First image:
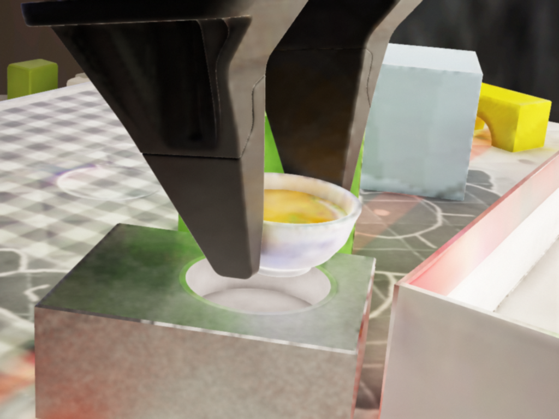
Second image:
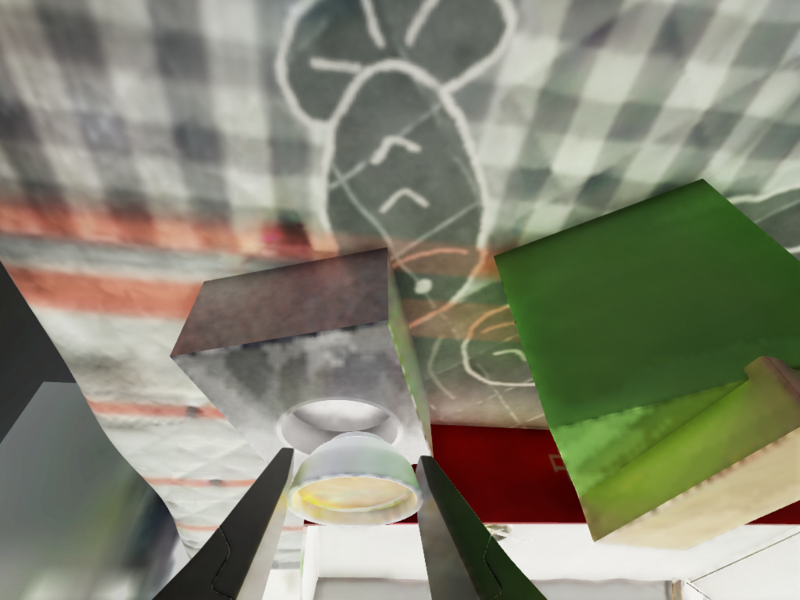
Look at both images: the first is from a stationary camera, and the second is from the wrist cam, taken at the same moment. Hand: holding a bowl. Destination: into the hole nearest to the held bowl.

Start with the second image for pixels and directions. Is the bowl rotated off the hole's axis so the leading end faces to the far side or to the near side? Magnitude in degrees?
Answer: Near side, 1°

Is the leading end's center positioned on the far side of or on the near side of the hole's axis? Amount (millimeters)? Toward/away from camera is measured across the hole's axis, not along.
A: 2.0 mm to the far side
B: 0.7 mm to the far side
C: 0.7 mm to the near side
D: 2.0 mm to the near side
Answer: A

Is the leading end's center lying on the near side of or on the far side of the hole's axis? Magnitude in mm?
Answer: Far side, 2.0 mm

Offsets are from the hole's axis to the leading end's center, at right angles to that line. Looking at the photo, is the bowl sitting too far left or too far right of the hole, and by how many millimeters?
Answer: Too far right, 6.0 mm

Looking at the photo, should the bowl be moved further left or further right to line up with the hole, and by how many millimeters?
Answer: Further left, 6.0 mm
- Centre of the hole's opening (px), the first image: (258, 279)
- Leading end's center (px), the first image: (276, 263)
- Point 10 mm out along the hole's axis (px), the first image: (261, 244)
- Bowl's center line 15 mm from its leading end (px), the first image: (281, 210)
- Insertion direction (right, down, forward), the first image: [-0.08, 0.94, 0.33]
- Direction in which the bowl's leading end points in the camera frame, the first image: [-0.09, 0.94, 0.34]
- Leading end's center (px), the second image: (357, 445)
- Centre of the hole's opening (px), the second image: (340, 432)
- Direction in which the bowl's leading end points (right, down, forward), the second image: [-0.03, -0.70, 0.72]
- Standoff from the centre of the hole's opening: 3.3 mm
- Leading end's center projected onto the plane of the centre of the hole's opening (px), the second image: (358, 436)
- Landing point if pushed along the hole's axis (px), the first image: (275, 274)
